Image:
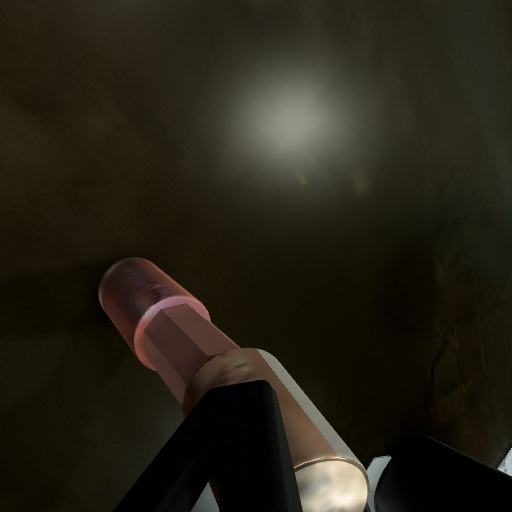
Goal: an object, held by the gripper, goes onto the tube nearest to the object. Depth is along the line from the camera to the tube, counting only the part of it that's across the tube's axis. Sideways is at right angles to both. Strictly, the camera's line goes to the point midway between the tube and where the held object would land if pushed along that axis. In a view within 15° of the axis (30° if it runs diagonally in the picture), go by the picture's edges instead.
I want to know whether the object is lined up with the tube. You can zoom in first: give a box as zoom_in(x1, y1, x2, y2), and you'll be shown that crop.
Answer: zoom_in(160, 300, 340, 480)
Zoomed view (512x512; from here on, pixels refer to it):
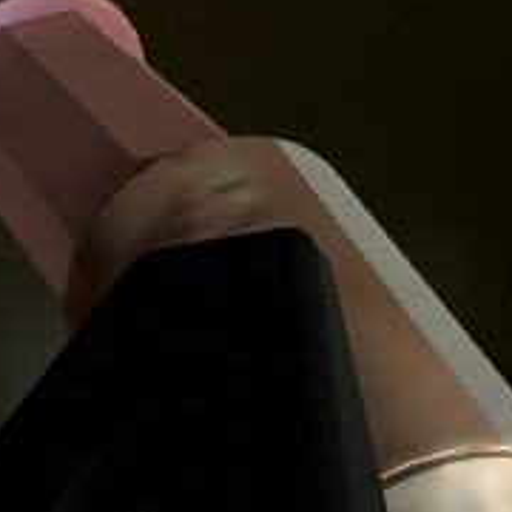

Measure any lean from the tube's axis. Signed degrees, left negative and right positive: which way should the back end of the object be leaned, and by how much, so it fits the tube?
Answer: +9°

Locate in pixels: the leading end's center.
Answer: (213, 269)

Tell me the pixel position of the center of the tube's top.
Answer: (182, 249)

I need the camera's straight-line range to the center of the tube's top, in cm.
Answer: 11.7 cm

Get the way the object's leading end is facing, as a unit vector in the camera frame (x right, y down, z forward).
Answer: [-0.39, -0.34, 0.86]

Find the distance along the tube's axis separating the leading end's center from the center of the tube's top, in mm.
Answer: 4.4 mm

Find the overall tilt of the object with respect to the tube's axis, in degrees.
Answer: 9°

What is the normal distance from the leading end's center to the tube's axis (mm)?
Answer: 0.7 mm
